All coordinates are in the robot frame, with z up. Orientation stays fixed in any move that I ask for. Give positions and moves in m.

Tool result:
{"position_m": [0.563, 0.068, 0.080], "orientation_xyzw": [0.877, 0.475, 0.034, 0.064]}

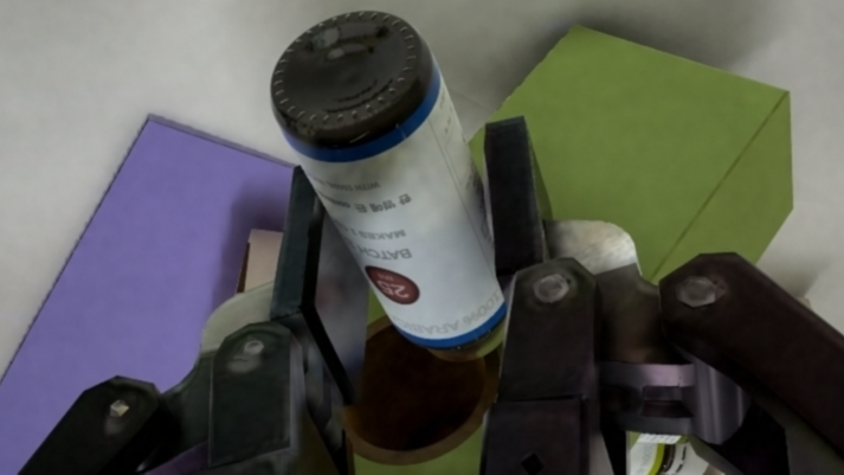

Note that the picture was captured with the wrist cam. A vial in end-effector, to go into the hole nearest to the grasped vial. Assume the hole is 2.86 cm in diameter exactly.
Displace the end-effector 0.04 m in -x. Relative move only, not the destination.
[-0.040, 0.000, 0.000]
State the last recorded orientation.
[0.877, 0.475, 0.034, 0.064]
